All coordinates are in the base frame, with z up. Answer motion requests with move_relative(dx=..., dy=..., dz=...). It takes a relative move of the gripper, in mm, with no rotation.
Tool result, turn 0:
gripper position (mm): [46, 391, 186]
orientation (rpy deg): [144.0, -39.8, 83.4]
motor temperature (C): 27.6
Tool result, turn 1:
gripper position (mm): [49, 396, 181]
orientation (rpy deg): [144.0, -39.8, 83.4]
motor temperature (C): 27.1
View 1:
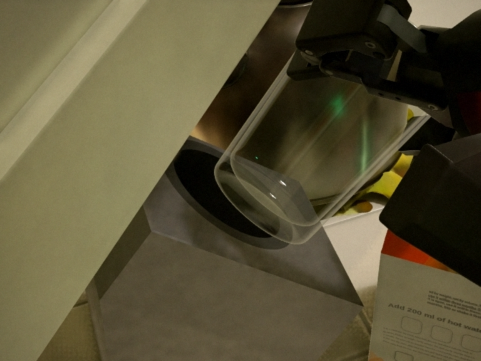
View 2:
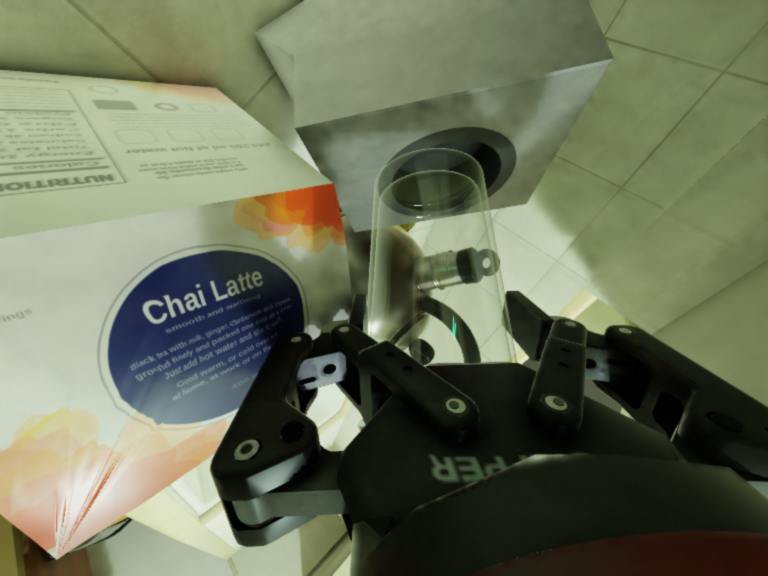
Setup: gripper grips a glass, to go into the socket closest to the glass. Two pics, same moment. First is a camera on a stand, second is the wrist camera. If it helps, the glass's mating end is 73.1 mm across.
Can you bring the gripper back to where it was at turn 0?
move_relative(dx=-3, dy=-5, dz=5)
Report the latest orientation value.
[144.0, -39.8, 83.4]
